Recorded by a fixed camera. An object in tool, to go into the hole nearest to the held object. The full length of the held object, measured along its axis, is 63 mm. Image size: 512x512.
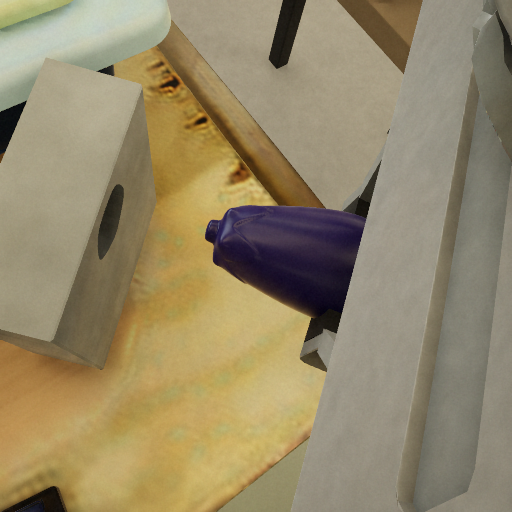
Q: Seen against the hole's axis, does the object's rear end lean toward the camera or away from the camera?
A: away
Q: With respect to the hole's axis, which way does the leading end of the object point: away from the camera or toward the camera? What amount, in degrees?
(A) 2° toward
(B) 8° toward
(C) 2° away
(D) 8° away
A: A
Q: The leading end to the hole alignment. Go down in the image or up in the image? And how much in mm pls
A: down, 5 mm
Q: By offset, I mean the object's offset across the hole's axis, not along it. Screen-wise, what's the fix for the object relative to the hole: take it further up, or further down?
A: Take it further down on the screen.
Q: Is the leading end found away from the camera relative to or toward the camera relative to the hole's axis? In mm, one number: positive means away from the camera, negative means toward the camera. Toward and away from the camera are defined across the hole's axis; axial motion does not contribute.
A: -11
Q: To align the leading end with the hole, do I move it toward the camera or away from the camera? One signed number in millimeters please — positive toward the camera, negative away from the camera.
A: -11
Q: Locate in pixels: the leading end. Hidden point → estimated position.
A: (206, 229)
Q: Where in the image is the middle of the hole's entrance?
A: (111, 221)
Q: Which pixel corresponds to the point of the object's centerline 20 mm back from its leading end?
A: (267, 246)
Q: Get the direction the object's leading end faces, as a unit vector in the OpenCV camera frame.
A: [-0.96, -0.27, -0.10]
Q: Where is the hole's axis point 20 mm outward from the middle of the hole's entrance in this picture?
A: (169, 236)
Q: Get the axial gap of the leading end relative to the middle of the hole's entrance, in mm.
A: 31 mm
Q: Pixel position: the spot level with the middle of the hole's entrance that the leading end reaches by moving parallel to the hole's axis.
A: (107, 202)
